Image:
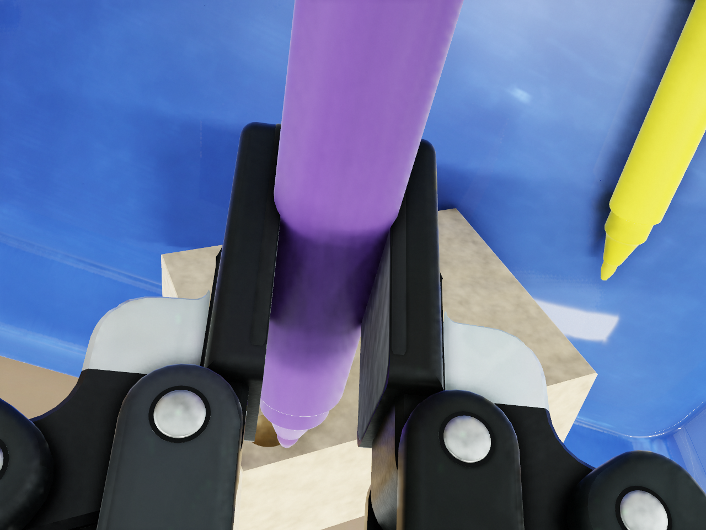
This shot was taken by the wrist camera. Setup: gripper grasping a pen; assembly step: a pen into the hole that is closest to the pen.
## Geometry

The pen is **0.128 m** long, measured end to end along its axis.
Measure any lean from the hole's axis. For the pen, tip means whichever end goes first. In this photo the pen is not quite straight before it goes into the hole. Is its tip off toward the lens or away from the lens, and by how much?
Away from the lens, 12.3°
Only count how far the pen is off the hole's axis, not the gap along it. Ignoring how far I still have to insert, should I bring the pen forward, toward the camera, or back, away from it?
I should bring it back.
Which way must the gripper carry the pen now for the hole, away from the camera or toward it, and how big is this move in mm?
Away from the camera, 6.5 mm.
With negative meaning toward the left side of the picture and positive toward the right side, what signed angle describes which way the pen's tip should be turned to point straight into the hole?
+1.6°
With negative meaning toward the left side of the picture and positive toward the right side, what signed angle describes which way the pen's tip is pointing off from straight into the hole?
-1.6°
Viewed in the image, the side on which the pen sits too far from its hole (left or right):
Right
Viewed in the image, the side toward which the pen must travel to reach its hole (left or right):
Left
